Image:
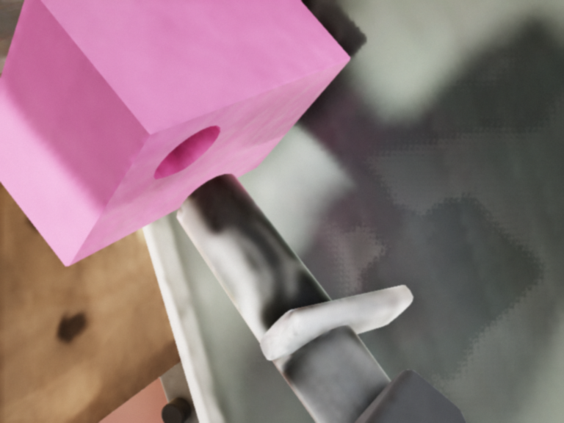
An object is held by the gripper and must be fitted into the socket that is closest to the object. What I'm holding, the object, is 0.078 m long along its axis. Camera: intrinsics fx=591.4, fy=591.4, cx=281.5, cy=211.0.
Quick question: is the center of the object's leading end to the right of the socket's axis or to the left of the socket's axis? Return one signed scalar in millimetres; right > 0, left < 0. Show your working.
Leading end at [206, 197], socket at [187, 153]
Gap along the axis ≈ 10.8 mm
Pushed straight in, it lands at [176, 161]
Its miss has a component of 13.5 px left
Scale that way ≈ 4.4 px/mm
Offset = 13.5 / 4.4 = 3.1 mm
So: -3.1
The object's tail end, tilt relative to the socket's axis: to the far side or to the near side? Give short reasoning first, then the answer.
If it were straight, the object would be seen about 78° from end-on
It's seen about 67° from end-on
Its tail end leans 78 - 67 = 11° to the near side, so its leading end points to the far side
So: near side
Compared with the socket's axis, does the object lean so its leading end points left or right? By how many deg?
2° right
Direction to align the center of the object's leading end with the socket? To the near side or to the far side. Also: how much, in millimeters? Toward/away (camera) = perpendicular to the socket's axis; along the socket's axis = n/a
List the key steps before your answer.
Leading end at [206, 197], socket at [187, 153]
Gap along the axis ≈ 10.8 mm
Pushed straight in, it lands at [176, 161]
Its miss has a component of 0.5 px to the near side
Scale that way ≈ 1.23 px/mm
Offset = 0.5 / 1.23 = 0.4 mm
So: 0.4 mm to the far side
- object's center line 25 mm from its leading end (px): [270, 284]
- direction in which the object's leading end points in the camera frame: [-0.59, -0.75, 0.31]
